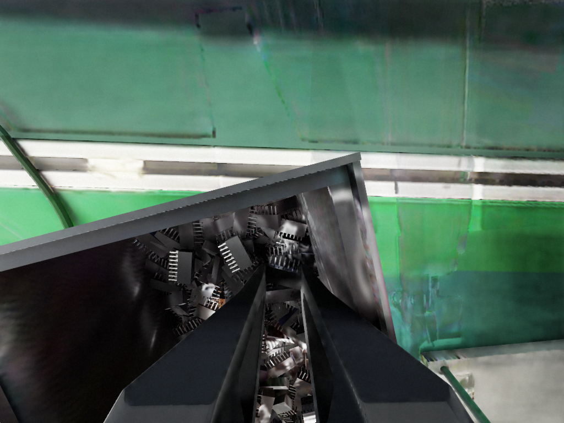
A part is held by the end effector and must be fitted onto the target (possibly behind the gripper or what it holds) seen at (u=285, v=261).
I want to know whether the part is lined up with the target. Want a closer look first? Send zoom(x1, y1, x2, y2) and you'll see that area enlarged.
zoom(220, 230, 320, 330)
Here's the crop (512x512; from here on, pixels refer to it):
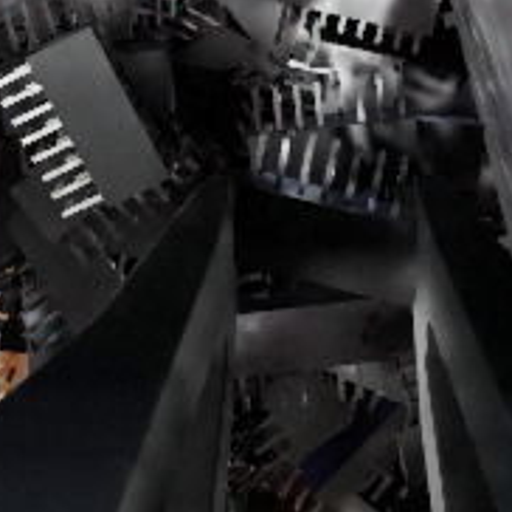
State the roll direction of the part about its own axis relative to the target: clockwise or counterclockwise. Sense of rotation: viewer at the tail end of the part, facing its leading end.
Clockwise
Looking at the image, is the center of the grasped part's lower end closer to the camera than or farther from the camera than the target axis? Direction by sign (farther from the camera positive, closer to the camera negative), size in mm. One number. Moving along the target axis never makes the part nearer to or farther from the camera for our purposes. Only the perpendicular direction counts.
0
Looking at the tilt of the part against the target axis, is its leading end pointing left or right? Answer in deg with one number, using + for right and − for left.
8
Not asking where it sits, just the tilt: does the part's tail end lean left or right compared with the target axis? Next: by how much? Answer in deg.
Left, 8 deg
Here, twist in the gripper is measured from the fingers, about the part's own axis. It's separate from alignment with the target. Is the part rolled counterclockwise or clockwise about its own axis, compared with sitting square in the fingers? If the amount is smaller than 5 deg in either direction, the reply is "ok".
Clockwise
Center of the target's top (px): (335, 160)
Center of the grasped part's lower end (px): (336, 203)
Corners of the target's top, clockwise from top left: (247, 136), (415, 116), (422, 184), (255, 204)
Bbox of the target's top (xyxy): [247, 116, 422, 204]
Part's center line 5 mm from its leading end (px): (331, 220)
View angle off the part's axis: 22 deg
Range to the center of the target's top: 12.8 cm
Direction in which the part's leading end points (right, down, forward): [0.13, -0.08, 0.99]
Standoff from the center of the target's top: 13 mm
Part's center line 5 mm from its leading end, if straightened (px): (338, 223)
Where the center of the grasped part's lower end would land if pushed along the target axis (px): (331, 159)
